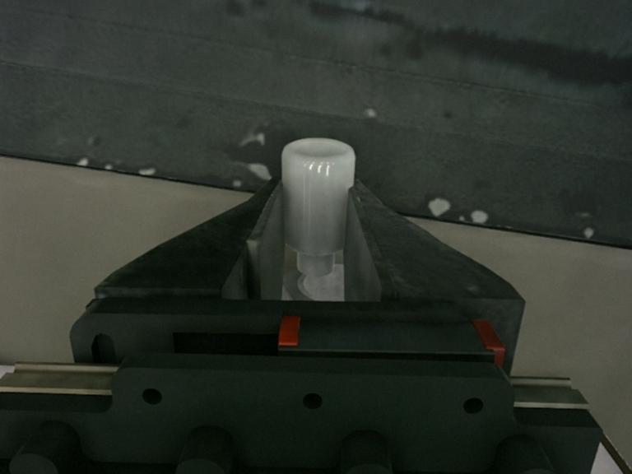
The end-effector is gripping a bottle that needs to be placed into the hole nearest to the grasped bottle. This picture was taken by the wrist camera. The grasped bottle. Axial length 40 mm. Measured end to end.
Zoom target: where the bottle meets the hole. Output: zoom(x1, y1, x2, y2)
zoom(130, 60, 420, 350)
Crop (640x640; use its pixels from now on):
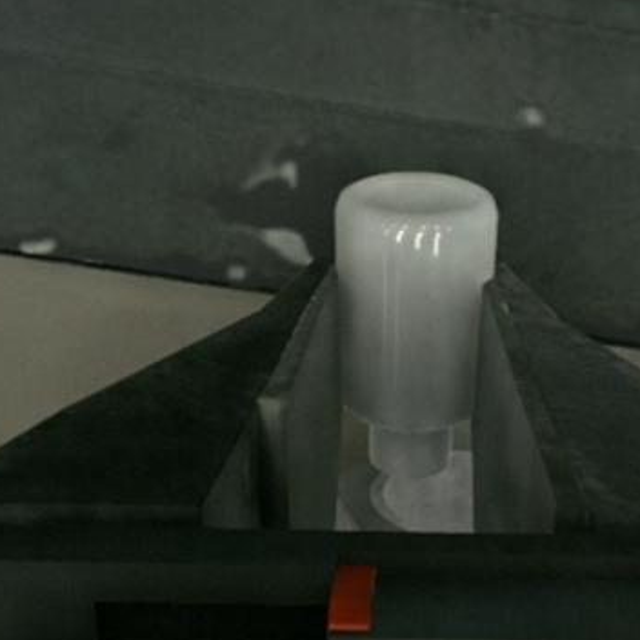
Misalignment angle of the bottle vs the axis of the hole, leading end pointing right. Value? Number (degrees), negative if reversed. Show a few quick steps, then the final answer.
Leading end at (410, 456)
30 mm back along its center line: (415, 266)
If it were straight, that would be at (414, 258)
The difference has a component of 2.6 px right
At about 7.5 px/mm, that's 2.6 / 7.5 = 0.3 mm
Its back end leans asin(0.3 / 30) = 1° that way, so its leading end points left
Answer: -1
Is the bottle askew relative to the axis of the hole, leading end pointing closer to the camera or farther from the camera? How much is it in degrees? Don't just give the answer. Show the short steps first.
If it were straight, the bottle would be seen about 63° from end-on
It's seen about 57° from end-on
Its back end leans 63 - 57 = 6° closer to the camera, so its leading end points farther from the camera
Answer: 6° farther
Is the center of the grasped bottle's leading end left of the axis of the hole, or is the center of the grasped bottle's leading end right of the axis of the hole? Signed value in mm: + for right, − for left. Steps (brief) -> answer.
Leading end at (410, 456), hole at (464, 492)
Gap along the axis ≈ 7.0 mm
Pushed straight in, it lands at (409, 497)
Its miss has a component of 54.2 px left
Scale that way ≈ 6.69 px/mm
Offset = 54.2 / 6.69 = 8.1 mm
Answer: -8.1
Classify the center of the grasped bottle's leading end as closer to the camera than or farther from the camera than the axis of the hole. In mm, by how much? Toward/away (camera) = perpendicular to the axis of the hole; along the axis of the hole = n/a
2.0 mm closer
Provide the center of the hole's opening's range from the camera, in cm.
16.1 cm
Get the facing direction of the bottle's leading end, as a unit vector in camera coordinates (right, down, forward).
[-0.02, 0.87, 0.50]
